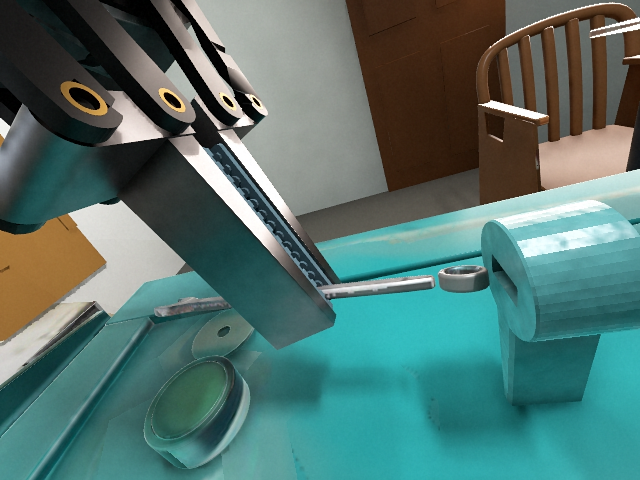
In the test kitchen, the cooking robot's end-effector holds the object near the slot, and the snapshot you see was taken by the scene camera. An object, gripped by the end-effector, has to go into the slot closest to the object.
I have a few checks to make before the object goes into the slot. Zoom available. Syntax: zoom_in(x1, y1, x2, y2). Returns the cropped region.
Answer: zoom_in(320, 190, 580, 450)
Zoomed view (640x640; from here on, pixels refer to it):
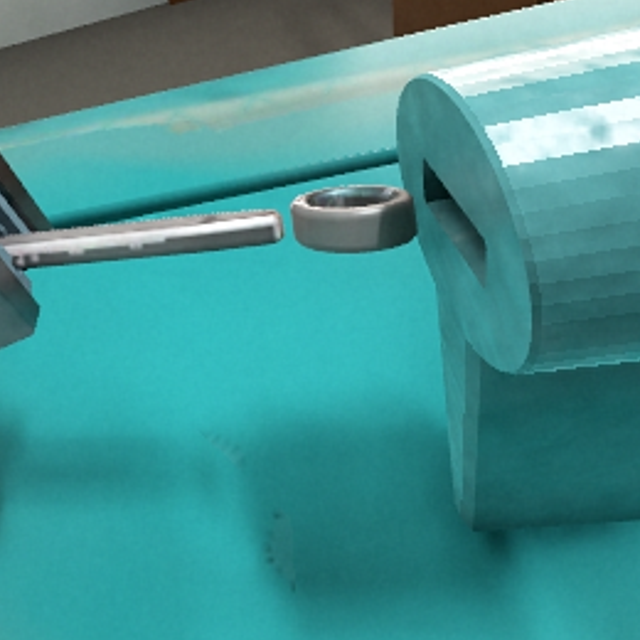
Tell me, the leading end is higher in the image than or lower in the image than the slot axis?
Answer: Higher
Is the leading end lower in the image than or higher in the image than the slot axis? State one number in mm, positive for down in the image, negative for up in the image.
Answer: -1
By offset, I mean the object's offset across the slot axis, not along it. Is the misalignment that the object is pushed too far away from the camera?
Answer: Yes
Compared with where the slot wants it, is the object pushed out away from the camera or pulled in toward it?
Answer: Pushed out
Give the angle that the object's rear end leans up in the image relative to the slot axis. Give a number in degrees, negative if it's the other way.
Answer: 5
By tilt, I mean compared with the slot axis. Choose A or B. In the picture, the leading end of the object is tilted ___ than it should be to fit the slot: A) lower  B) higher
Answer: A
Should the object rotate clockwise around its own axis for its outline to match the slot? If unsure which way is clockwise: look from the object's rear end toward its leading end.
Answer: Yes
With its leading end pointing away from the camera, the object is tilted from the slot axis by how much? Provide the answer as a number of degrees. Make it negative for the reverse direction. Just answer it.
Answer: -2
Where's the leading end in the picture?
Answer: (413, 211)
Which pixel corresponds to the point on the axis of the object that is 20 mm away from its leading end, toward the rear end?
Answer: (220, 230)
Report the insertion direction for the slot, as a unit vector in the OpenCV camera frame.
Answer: [0.94, -0.22, -0.25]
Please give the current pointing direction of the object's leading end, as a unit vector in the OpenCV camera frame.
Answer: [0.94, -0.15, -0.31]
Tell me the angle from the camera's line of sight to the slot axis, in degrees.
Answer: 74
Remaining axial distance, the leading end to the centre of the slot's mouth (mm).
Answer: 1 mm
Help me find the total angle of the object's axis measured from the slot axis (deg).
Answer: 5
